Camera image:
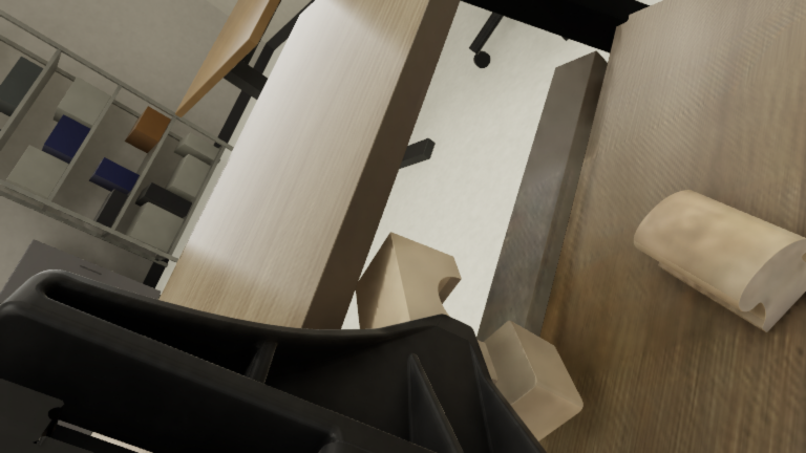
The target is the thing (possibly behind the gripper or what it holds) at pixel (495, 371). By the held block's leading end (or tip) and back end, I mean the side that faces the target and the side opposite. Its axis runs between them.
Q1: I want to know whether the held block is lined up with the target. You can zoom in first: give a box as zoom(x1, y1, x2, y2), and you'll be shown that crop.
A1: zoom(330, 193, 590, 453)
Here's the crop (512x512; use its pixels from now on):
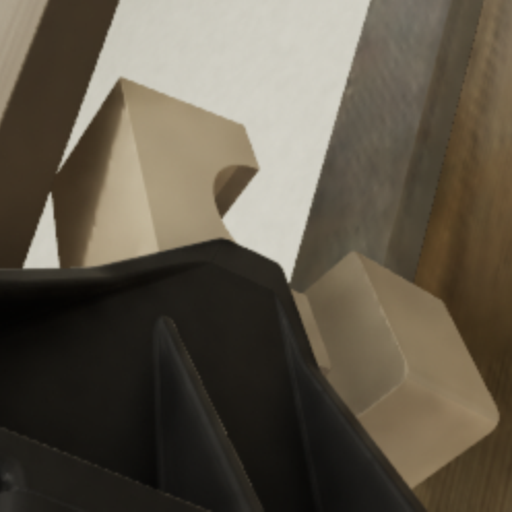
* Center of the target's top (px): (326,351)
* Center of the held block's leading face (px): (239,285)
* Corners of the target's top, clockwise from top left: (253,332), (353,247), (413,375), (297,464)
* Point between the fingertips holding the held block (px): (192,322)
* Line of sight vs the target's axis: 44.3°
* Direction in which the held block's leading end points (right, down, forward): [0.86, 0.34, 0.38]
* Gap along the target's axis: 23 mm
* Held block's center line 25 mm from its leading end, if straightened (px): (138,233)
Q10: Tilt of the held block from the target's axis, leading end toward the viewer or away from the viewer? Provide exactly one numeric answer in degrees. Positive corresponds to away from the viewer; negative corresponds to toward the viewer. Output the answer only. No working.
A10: -8.7
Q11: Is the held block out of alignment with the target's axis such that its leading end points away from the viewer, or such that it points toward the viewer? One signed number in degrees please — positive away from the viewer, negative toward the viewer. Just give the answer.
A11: -8.7
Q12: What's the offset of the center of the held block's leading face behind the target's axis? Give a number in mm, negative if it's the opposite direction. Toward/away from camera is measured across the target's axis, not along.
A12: 4
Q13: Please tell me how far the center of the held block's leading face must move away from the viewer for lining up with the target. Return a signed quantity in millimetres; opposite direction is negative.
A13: -4
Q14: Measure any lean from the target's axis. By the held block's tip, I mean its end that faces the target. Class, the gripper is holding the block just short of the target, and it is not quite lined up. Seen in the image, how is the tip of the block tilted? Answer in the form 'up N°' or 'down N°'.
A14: up 7.6°
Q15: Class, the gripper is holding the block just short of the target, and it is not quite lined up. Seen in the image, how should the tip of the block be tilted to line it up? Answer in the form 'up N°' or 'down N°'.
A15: down 7.6°
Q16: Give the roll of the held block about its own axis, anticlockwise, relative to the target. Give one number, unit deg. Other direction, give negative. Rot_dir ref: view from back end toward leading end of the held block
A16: 0.5
